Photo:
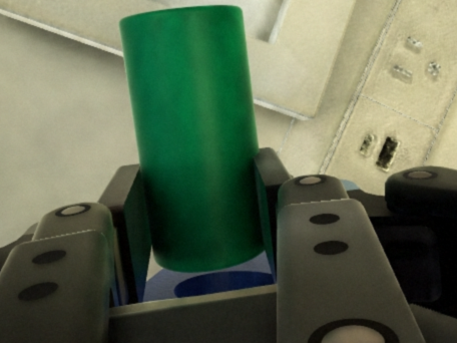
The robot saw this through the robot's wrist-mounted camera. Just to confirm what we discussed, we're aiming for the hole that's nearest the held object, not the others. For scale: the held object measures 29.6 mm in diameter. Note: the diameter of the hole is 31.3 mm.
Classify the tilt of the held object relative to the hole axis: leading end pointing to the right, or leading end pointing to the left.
right
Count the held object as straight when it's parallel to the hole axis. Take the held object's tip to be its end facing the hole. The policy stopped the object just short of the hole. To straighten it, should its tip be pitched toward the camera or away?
Its tip should be pitched toward the camera.
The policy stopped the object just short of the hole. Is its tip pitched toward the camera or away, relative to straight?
Its tip is pitched away from the camera.
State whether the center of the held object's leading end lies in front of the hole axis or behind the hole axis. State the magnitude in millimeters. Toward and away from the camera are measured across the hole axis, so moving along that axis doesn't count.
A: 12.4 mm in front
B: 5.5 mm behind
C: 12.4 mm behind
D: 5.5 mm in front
D
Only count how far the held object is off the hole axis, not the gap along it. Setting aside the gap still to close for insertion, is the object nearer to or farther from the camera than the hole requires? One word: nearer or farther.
nearer
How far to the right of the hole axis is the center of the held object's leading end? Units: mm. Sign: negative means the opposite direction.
-5.1
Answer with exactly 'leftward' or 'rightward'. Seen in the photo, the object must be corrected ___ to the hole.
rightward
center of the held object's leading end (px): (212, 250)
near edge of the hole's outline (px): (234, 306)
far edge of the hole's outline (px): (232, 271)
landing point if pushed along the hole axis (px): (213, 294)
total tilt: 9 degrees
